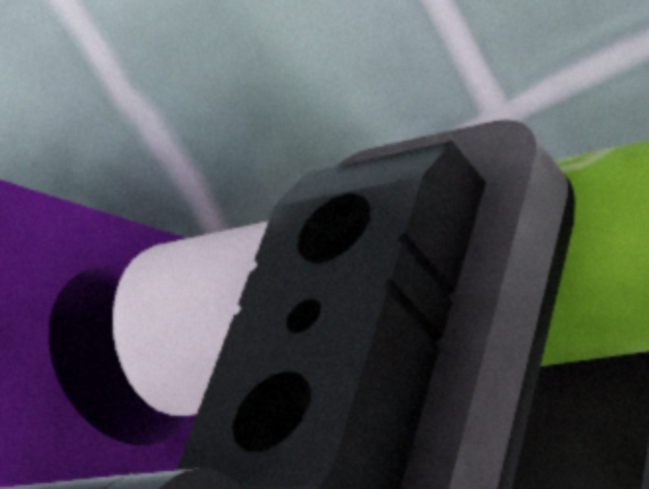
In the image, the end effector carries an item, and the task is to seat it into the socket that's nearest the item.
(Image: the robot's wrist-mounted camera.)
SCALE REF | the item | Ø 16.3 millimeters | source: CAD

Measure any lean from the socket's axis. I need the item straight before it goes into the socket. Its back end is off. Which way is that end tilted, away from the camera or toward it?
Away from the camera.
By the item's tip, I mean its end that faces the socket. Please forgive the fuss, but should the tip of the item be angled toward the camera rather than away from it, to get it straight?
No
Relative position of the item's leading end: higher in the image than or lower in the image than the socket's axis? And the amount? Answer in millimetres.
0.0 mm
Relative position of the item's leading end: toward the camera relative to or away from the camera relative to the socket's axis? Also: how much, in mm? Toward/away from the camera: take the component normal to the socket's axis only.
0.0 mm
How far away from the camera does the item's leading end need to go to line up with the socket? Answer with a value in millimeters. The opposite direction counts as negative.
0.0
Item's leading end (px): (167, 330)
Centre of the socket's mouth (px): (126, 354)
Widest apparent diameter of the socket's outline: 187 px
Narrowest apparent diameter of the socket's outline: 139 px
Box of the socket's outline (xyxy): [48, 266, 198, 445]
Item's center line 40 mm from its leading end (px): (523, 267)
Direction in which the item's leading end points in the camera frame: [-0.78, 0.23, 0.58]
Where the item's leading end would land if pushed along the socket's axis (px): (125, 353)
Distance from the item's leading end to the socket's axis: 0.1 mm
